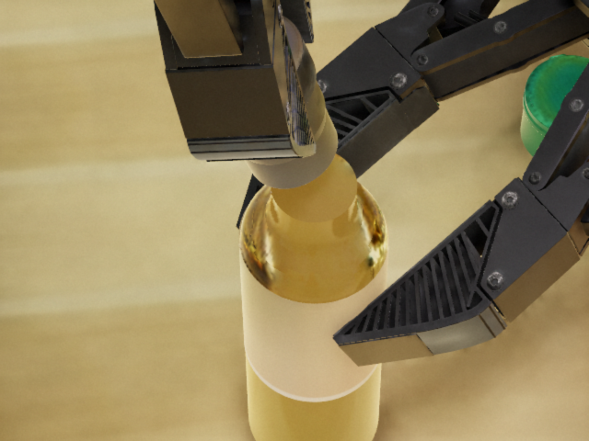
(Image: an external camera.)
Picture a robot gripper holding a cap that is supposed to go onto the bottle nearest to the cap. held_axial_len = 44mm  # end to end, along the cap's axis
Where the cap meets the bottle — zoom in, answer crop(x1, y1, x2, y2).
crop(150, 20, 400, 270)
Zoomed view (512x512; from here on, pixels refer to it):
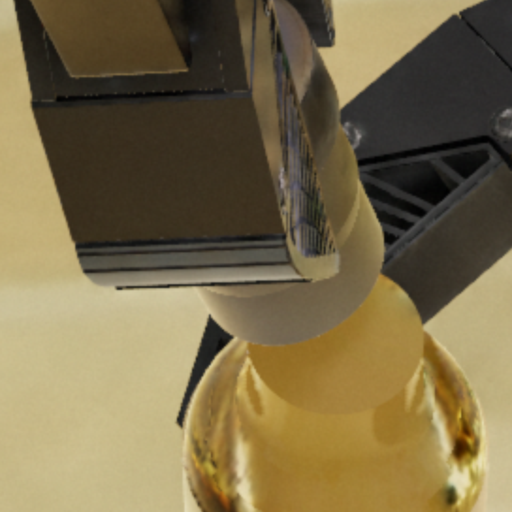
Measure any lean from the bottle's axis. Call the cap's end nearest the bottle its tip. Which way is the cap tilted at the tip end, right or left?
Right
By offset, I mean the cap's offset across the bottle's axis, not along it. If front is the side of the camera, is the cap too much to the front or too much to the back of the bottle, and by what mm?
Too much to the back, 5.6 mm.
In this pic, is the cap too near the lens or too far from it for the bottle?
Too far
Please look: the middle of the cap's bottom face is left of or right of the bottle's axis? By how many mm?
left, 5.8 mm
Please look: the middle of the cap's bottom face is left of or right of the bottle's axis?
left
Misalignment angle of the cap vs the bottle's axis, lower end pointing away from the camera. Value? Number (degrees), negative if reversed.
-2
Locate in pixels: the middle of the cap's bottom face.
(293, 265)
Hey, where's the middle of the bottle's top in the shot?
(335, 338)
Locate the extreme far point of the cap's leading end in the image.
(294, 187)
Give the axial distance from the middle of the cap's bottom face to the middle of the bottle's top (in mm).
9.9 mm
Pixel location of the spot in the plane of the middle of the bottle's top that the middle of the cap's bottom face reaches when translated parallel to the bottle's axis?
(293, 303)
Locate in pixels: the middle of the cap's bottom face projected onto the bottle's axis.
(335, 300)
